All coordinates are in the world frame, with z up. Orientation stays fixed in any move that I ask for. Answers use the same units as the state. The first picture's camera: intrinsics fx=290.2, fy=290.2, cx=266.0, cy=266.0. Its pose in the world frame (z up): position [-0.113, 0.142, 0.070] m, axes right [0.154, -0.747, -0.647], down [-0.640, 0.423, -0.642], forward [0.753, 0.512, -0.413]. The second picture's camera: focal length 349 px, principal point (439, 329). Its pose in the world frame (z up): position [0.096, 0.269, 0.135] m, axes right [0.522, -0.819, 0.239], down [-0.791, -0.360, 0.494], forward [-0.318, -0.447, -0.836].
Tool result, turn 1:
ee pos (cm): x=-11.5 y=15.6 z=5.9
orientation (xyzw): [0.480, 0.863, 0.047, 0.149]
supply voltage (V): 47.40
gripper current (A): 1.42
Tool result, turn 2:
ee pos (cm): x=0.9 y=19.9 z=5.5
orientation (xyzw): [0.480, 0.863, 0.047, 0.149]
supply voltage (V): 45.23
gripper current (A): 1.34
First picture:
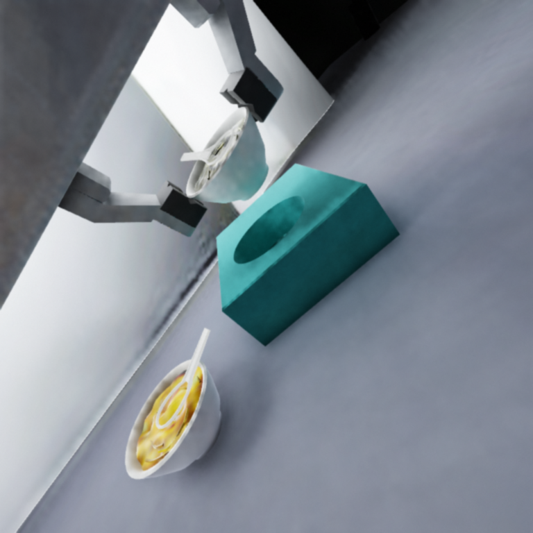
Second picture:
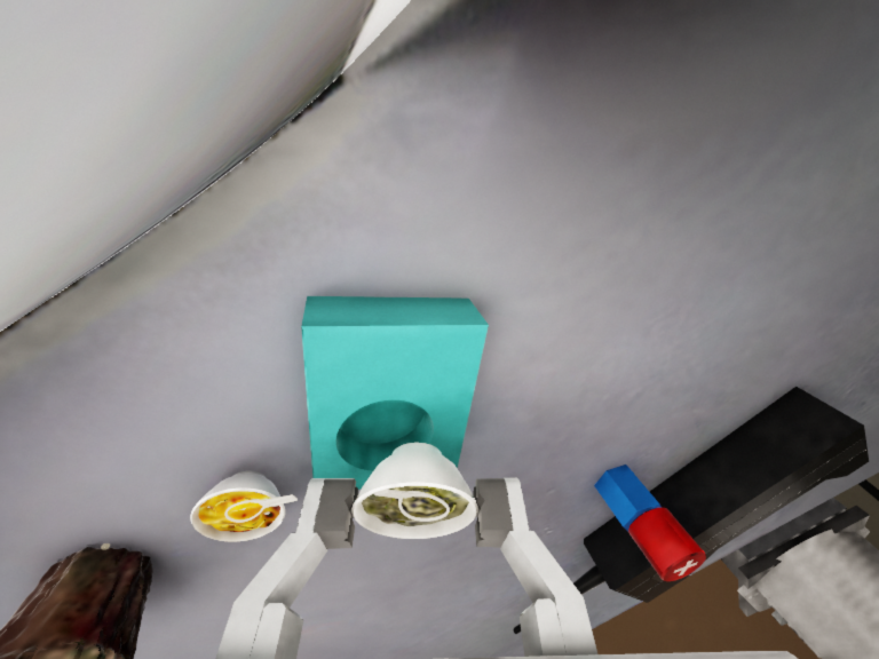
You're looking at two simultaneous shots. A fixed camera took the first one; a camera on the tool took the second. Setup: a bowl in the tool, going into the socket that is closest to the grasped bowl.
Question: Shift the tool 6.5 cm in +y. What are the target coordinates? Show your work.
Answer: Now at x=0.9 y=19.9 z=5.5
Move by x=0.0 y=6.5 z=0.0
x: 0.9 + 0.0 = 0.9
y: 19.9 + 6.5 = 26.4
z: 5.5 + 0.0 = 5.5
Answer: x=0.9 y=26.4 z=5.5
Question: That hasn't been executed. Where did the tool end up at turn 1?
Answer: x=-11.5 y=15.6 z=5.9
